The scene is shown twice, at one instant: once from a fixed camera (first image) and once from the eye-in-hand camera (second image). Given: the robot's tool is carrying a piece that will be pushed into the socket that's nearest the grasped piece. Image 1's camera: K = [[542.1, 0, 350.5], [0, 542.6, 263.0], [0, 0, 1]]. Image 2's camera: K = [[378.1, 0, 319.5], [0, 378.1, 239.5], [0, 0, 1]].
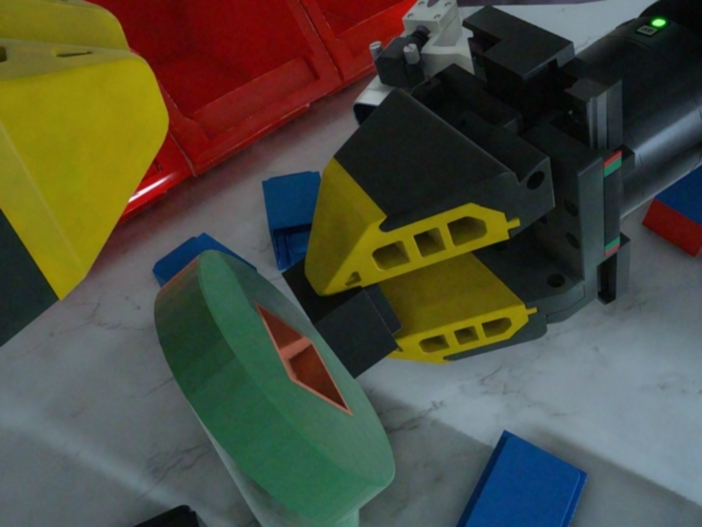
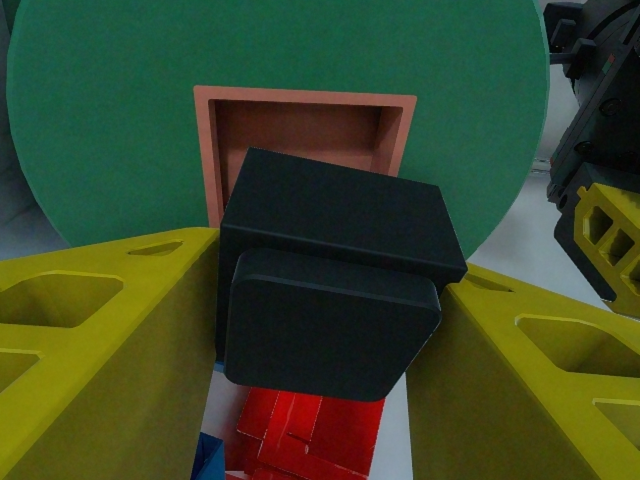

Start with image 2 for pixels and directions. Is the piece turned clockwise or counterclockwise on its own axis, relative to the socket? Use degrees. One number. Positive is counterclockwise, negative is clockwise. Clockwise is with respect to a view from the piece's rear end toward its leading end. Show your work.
Across its leading end, its midline runs from (240, 222) to (405, 253)
Matched to the socket, that would run from (240, 230) to (408, 246)
So it's rolled about 7° clockwise
So: -7
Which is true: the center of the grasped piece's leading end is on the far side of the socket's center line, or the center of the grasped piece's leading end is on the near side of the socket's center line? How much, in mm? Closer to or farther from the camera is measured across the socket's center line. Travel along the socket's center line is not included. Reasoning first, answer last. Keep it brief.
Image 2: leading end at (325, 238), socket at (303, 187)
Image 1: leading end at (317, 325), socket at (303, 357)
Let g be the gap along the axis, d the offset away from image 2's camera, and s the offset to the right in image 2
s ≈ 1.9 mm
In image 2 it looks 10.0 mm out along the axis: 0.55 g + 0.84 d - 0.02 s = 10.0
In image 1 it looks 10.5 mm out along the axis: 0.97 g + 0.11 d - 0.23 s = 10.5
Solving: g = 10.7 mm, d = 4.9 mm
So: Far side, 4.9 mm
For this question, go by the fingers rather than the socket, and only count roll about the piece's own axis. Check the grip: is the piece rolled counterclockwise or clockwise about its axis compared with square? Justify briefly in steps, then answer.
Across its leading end, its midline runs from (240, 222) to (405, 253)
Square in the fingers, that would run from (240, 231) to (409, 245)
So it's rolled about 8° clockwise
So: Clockwise
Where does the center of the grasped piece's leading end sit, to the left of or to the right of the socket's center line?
Right
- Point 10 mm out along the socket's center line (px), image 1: (325, 339)
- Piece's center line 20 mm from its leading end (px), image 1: (364, 292)
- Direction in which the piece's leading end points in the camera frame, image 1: [-0.82, 0.57, -0.07]
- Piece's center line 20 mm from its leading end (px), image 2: (321, 328)
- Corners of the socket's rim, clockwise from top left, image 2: (207, 98), (404, 106), (370, 248), (222, 252)
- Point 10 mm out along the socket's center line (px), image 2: (309, 217)
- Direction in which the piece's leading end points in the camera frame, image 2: [0.04, -0.67, 0.75]
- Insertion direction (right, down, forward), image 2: [-0.14, -0.64, 0.75]
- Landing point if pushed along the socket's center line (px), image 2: (317, 205)
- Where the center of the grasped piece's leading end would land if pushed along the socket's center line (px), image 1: (293, 345)
